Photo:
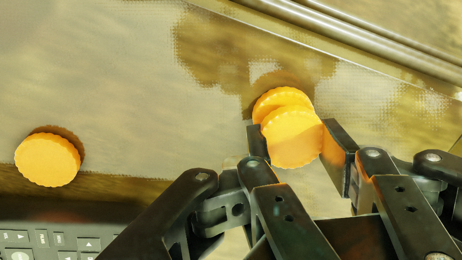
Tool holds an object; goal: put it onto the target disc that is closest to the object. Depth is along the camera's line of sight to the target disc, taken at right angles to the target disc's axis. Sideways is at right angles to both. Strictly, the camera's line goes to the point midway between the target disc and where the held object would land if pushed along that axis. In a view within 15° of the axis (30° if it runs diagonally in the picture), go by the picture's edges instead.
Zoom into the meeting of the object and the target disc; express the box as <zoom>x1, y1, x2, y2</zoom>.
<zoom>230, 40, 360, 170</zoom>
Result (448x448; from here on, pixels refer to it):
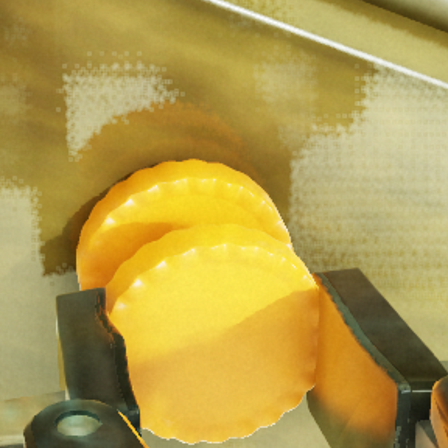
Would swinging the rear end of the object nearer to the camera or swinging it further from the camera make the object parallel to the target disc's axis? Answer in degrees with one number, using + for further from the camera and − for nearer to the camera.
1
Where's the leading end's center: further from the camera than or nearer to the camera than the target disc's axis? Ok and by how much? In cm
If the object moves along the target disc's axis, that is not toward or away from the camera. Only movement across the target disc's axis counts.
further, 0.17 cm
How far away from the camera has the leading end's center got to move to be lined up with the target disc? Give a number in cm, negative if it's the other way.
-0.17
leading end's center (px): [205, 324]
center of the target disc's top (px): [187, 276]
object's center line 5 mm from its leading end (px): [212, 342]
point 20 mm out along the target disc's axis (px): [212, 349]
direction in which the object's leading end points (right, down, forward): [-0.05, -0.49, 0.87]
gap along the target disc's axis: 1.11 cm
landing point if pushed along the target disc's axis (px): [191, 285]
